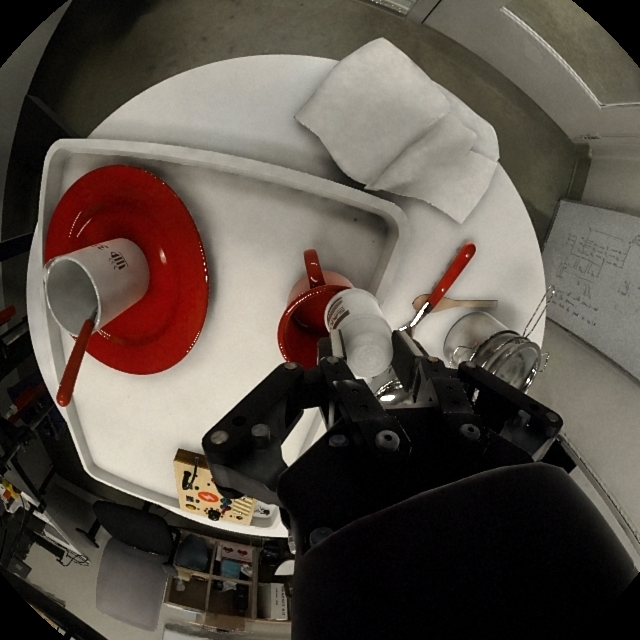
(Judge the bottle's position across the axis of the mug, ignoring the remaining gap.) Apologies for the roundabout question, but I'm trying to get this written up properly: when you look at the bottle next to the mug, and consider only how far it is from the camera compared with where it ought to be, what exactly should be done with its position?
Move it farther from the camera
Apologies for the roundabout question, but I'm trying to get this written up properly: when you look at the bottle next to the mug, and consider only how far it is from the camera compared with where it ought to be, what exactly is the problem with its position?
It's too close to the camera
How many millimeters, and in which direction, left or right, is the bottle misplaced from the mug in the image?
22.0 mm, right
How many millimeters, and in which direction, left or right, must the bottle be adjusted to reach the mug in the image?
22.0 mm, left
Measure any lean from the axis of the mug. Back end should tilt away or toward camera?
away
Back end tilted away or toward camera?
toward
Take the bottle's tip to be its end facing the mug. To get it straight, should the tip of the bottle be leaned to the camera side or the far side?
Lean it 3° to the camera side.
